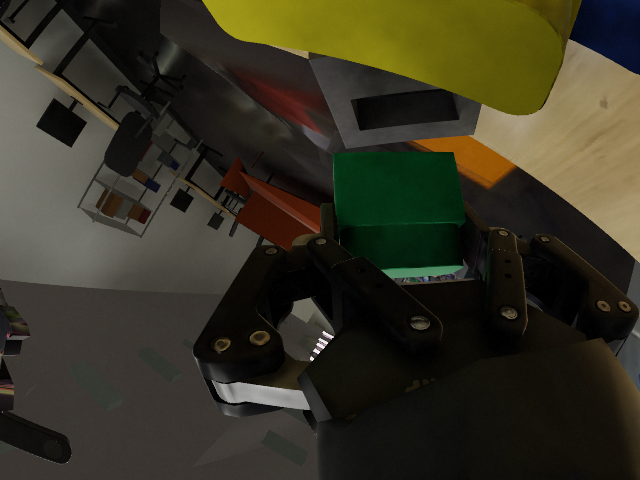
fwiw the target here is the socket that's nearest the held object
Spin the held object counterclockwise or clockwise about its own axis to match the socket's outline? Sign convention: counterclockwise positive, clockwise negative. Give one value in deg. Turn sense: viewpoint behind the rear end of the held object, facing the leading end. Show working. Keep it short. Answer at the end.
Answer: Across its leading end, its midline runs from (333, 167) to (445, 165)
Matched to the socket, that would run from (334, 173) to (448, 159)
So it's rolled about 13° clockwise
Answer: 13
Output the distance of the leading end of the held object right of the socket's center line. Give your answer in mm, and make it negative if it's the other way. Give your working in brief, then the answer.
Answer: Leading end at (391, 166), socket at (409, 109)
Gap along the axis ≈ 37.3 mm
Pushed straight in, it lands at (383, 111)
Its miss has a component of 25.3 px left
Scale that way ≈ 1.68 px/mm
Offset = 25.3 / 1.68 = 15.1 mm
Answer: -15.1
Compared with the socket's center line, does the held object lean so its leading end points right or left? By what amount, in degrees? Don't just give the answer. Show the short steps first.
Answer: Leading end at (391, 166)
50 mm back along its center line: (401, 256)
If it were straight, that would be at (400, 257)
The difference has a component of 0.8 px right
At about 2.01 px/mm, that's 0.8 / 2.01 = 0.4 mm
Its rear end leans asin(0.4 / 50) = 0° that way
Answer: 0 deg
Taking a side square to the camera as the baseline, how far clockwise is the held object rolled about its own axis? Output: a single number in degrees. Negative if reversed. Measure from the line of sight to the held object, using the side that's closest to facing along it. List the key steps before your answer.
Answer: Across its leading end, its midline runs from (333, 167) to (445, 165)
Square to the camera, that would run from (334, 173) to (448, 160)
So it's rolled about 12° clockwise
Answer: 12
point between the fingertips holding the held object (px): (394, 216)
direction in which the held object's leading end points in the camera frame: [-0.03, -0.96, 0.27]
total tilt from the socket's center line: 1 deg
